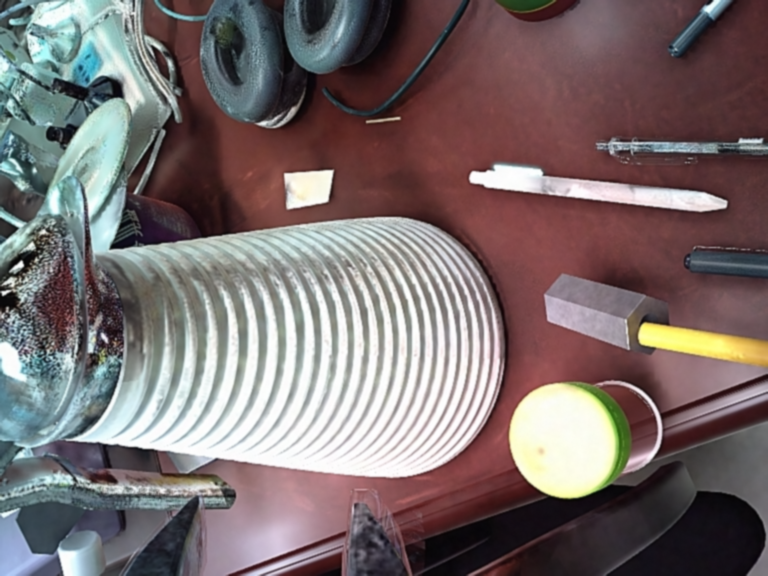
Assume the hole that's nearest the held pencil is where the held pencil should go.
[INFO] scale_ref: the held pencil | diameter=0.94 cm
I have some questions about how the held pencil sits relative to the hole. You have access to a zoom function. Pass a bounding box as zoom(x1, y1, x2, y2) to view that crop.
zoom(600, 250, 740, 390)
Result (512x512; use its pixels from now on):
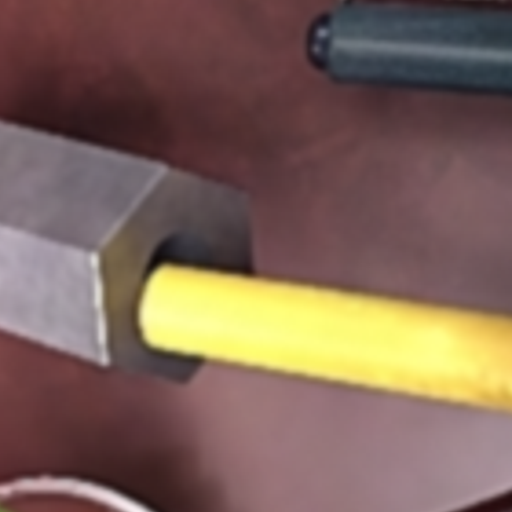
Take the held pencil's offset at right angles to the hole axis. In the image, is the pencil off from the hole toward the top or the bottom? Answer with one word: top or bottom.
bottom
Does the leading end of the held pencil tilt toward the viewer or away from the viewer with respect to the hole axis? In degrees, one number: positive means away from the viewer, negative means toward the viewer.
-12
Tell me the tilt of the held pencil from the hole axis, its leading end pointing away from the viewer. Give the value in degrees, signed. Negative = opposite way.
-12
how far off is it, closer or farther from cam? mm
closer, 4.2 mm
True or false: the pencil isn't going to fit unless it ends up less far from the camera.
False
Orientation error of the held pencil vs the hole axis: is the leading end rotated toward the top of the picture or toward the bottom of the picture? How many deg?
Down, 8°
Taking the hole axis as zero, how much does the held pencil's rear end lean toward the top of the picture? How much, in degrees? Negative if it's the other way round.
8
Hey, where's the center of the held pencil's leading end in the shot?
[163, 306]
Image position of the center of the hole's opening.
[178, 277]
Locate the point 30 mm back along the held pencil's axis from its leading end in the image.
[429, 350]
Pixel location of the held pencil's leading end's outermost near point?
[142, 298]
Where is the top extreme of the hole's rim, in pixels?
[193, 231]
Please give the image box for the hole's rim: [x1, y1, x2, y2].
[142, 230, 213, 323]
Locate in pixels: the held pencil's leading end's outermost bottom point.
[155, 347]
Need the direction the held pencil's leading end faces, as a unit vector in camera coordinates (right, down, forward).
[-0.64, -0.10, 0.76]
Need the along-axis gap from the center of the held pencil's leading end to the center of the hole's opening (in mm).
2.9 mm
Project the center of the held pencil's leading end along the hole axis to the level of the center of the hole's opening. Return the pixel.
[143, 300]
